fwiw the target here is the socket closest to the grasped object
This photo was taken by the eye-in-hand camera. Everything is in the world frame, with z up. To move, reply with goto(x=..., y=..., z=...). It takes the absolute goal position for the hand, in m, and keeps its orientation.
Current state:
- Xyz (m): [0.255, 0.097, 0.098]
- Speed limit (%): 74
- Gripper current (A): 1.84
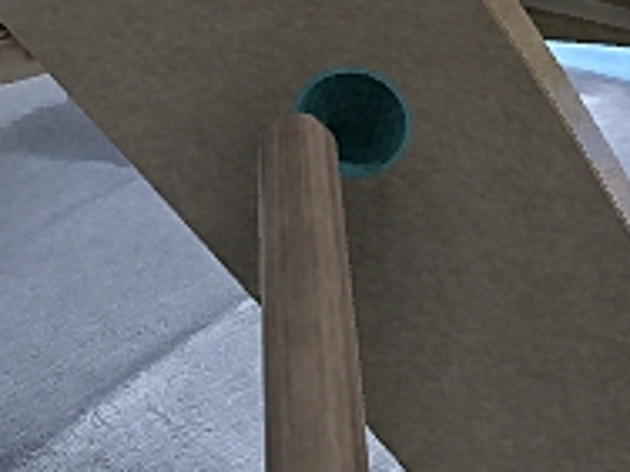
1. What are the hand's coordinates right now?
[0.255, 0.097, 0.098]
